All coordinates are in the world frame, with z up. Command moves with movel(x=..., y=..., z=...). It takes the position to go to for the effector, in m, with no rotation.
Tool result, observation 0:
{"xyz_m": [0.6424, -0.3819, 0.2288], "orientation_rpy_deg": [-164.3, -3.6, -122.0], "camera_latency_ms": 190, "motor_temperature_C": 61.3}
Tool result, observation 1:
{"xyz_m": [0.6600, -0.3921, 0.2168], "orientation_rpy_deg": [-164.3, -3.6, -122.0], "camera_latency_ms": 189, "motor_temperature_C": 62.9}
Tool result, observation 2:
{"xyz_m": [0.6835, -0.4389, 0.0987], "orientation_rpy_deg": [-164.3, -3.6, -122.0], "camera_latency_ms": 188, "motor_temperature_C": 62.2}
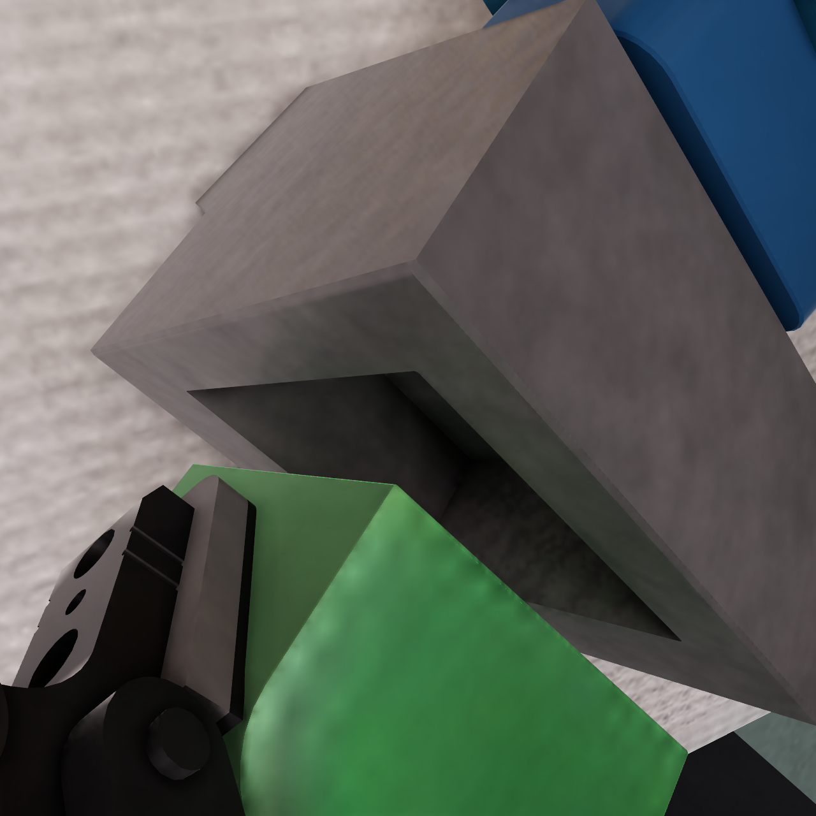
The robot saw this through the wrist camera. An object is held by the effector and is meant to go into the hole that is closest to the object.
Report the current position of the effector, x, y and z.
[0.6835, -0.4389, 0.0987]
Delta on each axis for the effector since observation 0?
[0.0411, -0.0570, -0.1301]
